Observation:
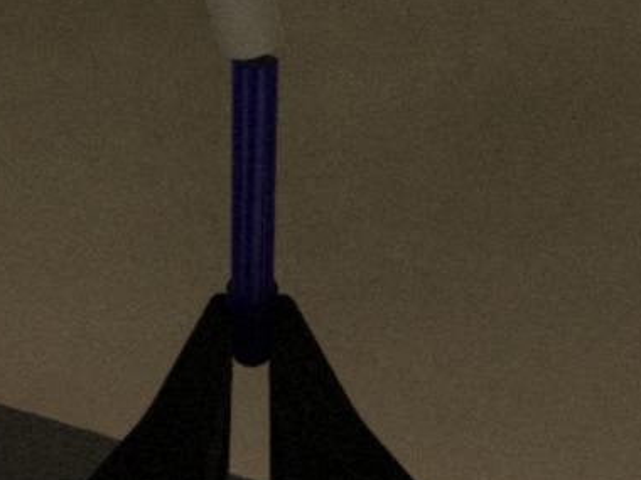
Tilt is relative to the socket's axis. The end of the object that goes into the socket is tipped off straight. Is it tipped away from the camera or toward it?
away

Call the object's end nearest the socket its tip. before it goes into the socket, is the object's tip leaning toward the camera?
no

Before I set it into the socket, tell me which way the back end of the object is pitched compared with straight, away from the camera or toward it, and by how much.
Toward the camera by 10°

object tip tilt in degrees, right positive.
15

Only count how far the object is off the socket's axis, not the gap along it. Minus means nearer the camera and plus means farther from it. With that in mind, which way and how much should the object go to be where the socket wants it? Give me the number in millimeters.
+2 mm
